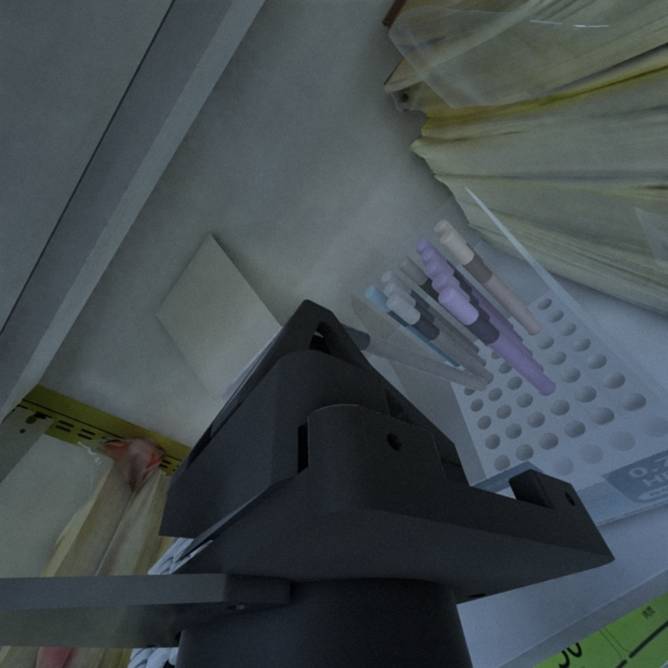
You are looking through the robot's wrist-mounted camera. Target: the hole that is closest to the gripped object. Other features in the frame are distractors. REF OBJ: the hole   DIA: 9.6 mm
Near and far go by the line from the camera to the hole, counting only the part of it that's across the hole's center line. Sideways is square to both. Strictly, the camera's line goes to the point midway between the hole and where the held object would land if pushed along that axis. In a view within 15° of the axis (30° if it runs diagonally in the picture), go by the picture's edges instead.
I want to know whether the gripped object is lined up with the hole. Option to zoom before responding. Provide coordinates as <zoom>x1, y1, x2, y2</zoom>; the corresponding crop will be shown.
<zoom>420, 310, 520, 410</zoom>
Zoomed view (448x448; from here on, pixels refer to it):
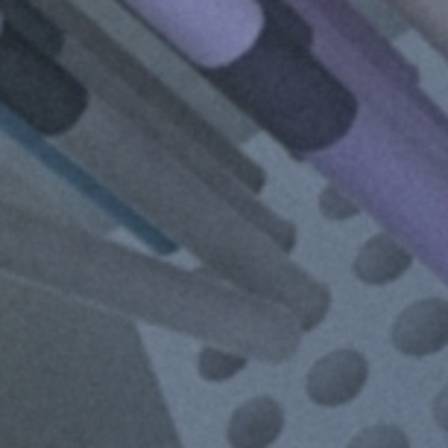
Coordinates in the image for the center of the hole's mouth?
(335, 375)
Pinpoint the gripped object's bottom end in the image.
(277, 337)
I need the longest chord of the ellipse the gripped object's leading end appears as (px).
60 px
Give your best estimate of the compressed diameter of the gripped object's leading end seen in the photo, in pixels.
55 px
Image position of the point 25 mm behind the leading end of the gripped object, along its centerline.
(169, 297)
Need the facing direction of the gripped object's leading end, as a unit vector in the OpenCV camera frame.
[0.80, 0.29, 0.53]
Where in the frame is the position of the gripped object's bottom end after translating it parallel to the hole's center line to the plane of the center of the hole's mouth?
(321, 371)
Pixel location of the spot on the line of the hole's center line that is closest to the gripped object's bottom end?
(291, 341)
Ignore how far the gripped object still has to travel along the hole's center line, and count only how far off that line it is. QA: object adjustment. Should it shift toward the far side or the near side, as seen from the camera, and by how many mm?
Near side, 2 mm
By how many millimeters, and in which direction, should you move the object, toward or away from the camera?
2 mm toward the camera
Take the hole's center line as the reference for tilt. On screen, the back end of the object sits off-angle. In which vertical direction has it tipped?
Down
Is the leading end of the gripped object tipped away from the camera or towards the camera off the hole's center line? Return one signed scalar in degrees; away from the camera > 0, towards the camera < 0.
10
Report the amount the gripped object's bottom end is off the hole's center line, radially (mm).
2 mm
